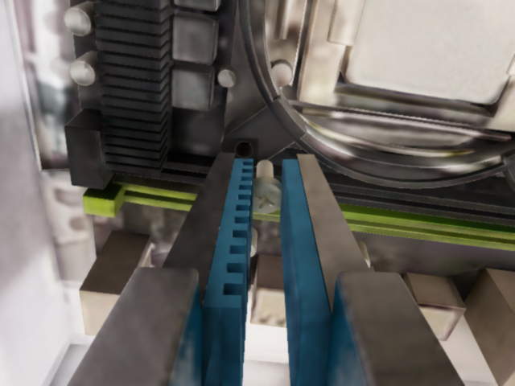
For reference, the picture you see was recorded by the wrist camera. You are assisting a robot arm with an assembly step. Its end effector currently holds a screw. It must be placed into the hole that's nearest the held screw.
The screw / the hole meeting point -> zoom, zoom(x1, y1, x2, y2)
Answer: zoom(200, 120, 300, 220)
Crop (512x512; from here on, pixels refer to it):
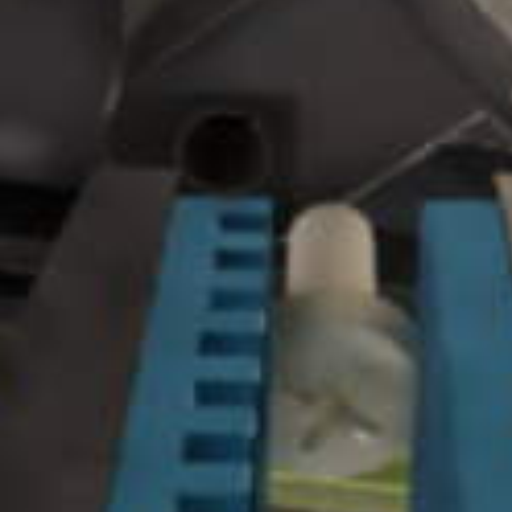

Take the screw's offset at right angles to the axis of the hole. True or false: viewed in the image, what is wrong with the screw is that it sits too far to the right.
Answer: True

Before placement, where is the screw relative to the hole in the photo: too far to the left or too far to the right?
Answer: It's too far to the right.

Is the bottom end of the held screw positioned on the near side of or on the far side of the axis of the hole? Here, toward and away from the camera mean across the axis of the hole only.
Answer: Far side

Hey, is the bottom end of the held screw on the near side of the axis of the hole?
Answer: No

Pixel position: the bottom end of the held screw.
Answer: [330, 236]

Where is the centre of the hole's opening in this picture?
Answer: [224, 152]

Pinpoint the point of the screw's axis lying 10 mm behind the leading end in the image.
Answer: [331, 344]

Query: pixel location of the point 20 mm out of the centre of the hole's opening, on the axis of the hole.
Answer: [194, 371]

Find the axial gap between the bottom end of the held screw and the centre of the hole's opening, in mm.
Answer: 4.6

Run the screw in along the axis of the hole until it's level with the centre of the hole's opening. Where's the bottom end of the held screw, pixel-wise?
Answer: [332, 191]

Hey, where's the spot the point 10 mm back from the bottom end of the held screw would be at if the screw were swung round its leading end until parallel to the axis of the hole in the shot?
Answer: [326, 347]
